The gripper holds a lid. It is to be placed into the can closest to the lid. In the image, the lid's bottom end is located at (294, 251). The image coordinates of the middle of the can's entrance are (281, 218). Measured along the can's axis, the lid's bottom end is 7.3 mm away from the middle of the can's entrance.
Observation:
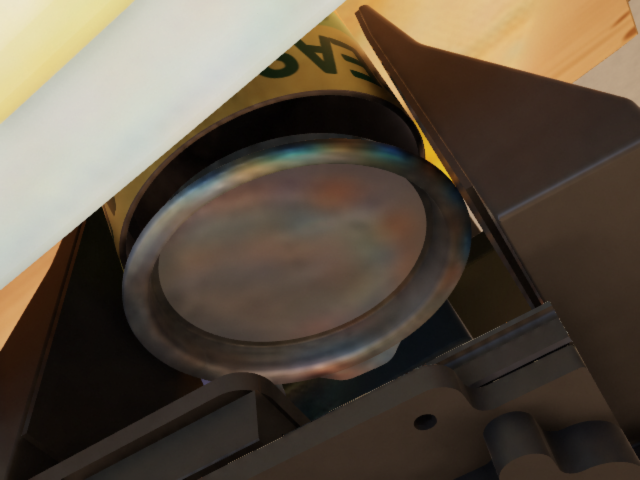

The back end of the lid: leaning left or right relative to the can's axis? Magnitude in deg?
7° left
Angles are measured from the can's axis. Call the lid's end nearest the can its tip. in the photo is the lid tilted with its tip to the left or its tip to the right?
right
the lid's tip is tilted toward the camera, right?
no
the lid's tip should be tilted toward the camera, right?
yes
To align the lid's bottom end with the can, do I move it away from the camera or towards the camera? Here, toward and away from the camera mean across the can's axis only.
Towards
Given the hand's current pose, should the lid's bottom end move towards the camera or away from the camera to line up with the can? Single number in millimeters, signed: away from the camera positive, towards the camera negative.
-1.6
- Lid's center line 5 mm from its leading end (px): (300, 269)
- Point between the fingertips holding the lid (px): (240, 115)
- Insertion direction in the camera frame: [-0.39, -0.74, 0.55]
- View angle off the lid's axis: 48°
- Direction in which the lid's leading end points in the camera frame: [-0.24, -0.71, 0.67]
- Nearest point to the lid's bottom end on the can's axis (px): (294, 245)
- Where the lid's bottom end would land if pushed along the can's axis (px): (281, 224)
